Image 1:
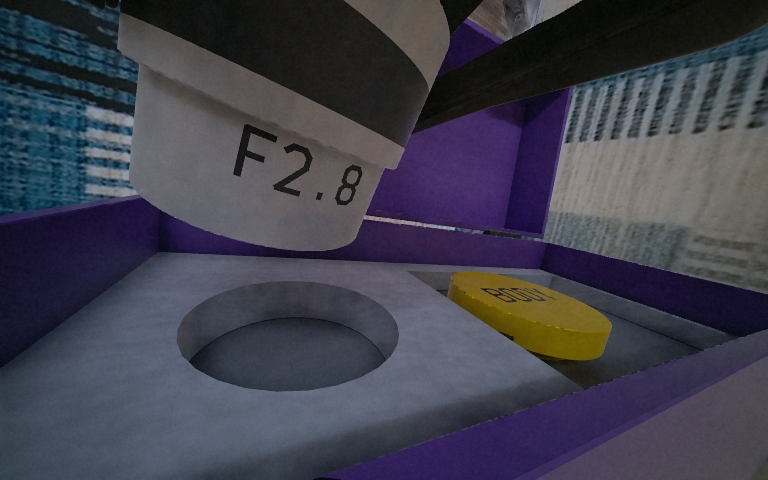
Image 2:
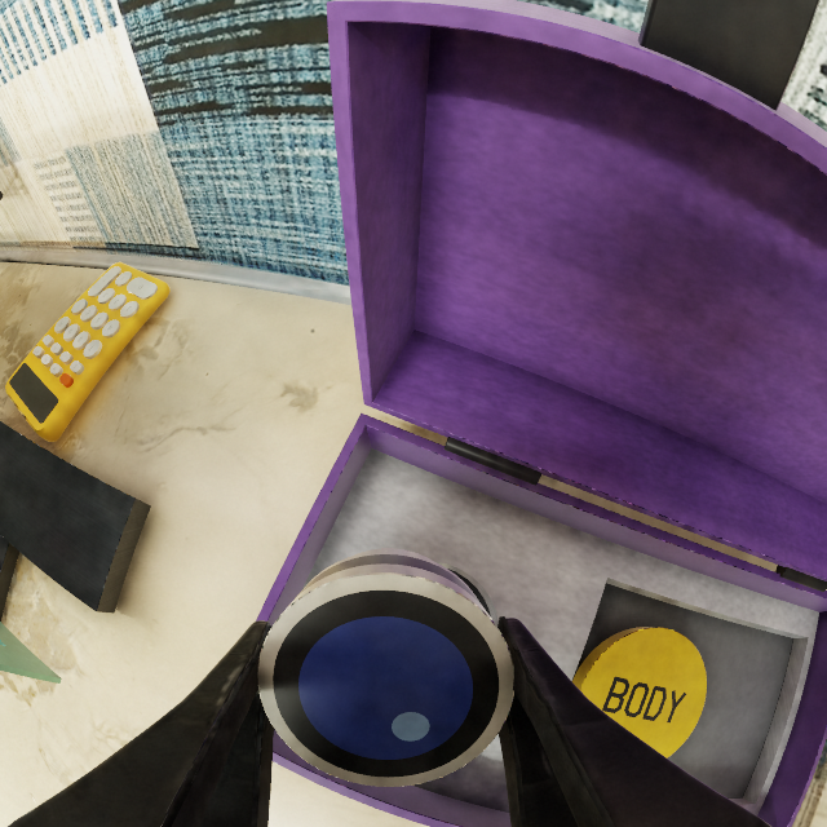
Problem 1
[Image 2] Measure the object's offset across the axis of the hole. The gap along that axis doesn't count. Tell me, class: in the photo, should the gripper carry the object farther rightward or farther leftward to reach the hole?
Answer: It should carry it farther rightward.
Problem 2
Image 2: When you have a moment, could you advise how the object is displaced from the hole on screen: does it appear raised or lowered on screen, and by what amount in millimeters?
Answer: Raised, 5 mm
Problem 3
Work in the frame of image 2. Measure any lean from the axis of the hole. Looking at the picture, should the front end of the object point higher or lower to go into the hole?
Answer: lower
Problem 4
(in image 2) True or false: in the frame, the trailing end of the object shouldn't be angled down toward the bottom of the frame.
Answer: True
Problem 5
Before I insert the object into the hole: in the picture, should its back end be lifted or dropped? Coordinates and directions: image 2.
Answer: Lifted
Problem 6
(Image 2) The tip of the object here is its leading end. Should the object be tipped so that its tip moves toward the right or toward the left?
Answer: Its tip should move toward the right.
